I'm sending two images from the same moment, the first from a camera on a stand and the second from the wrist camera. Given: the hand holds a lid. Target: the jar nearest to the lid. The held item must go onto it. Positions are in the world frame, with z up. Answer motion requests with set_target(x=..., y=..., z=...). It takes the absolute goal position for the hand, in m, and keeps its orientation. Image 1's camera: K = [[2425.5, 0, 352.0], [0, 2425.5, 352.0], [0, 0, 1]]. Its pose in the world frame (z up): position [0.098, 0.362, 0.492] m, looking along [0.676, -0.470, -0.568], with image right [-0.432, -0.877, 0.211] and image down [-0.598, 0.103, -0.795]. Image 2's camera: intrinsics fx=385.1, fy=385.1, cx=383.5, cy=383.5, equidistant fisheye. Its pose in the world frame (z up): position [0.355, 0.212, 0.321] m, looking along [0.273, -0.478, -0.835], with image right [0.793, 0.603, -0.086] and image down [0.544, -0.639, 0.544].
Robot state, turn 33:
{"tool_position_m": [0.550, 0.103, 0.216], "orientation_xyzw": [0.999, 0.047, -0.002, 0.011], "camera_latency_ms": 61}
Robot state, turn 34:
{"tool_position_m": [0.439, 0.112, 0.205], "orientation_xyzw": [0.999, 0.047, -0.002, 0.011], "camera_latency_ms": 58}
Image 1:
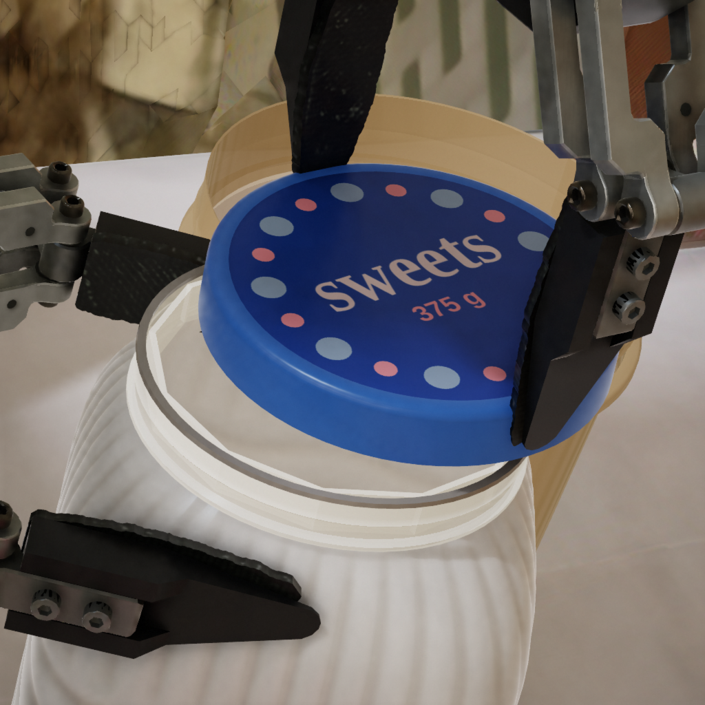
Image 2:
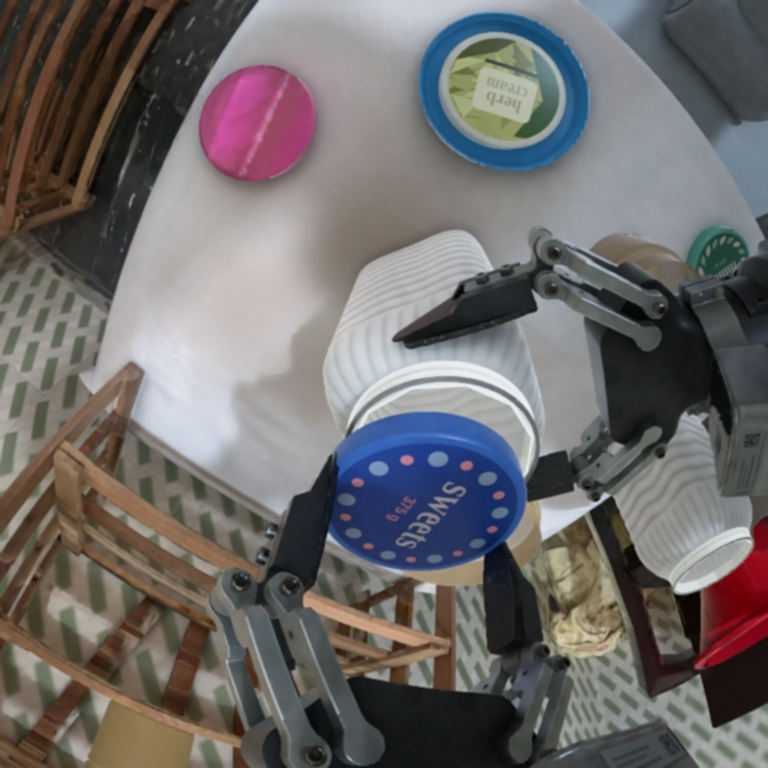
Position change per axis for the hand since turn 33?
[-0.111, 0.009, -0.011]

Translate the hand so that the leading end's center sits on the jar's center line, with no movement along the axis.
set_target(x=0.437, y=0.127, z=0.205)
